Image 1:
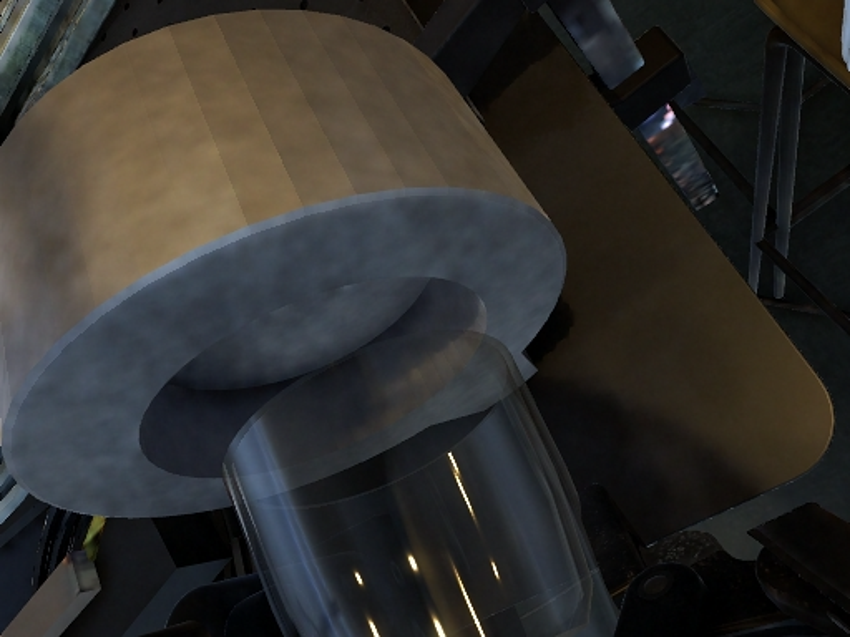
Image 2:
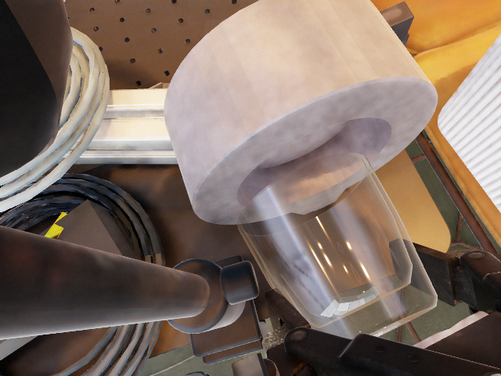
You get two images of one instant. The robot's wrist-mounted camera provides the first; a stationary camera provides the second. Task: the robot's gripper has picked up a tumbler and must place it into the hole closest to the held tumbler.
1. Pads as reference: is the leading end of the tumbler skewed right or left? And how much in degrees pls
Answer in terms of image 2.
1° left
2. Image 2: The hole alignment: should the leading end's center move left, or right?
Right
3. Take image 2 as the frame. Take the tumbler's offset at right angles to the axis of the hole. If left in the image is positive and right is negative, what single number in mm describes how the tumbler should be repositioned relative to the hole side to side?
-11 mm
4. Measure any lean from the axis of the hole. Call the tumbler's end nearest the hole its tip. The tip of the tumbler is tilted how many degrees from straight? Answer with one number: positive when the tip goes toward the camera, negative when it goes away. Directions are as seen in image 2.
-5°
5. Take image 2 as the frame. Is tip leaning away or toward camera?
away
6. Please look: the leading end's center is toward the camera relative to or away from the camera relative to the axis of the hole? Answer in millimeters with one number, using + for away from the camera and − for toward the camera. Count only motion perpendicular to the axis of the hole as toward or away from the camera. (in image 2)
+20
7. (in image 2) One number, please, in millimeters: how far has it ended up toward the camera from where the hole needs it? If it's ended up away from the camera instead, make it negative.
-20 mm
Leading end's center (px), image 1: (379, 430)
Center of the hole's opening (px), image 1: (330, 391)
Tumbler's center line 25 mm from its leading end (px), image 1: (418, 521)
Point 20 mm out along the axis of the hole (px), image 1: (364, 472)
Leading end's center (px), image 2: (303, 200)
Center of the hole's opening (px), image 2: (313, 170)
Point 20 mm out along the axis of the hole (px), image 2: (331, 207)
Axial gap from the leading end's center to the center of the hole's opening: 6 mm
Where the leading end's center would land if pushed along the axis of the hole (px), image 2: (299, 191)
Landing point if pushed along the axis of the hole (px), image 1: (370, 411)
